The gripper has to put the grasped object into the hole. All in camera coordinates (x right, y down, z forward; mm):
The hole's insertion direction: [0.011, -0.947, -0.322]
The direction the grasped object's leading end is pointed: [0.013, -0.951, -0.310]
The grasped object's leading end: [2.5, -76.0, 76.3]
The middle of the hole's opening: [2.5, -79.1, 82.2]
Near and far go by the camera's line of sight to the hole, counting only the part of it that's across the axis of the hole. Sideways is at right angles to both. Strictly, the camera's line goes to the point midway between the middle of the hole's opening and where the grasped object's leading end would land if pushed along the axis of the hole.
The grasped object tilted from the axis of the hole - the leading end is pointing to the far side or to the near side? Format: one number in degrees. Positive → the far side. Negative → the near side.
+1

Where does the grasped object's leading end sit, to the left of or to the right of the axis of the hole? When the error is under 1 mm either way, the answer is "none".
none

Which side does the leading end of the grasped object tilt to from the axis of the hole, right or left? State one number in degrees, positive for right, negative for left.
0

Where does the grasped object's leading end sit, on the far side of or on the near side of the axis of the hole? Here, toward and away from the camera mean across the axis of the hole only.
Near side
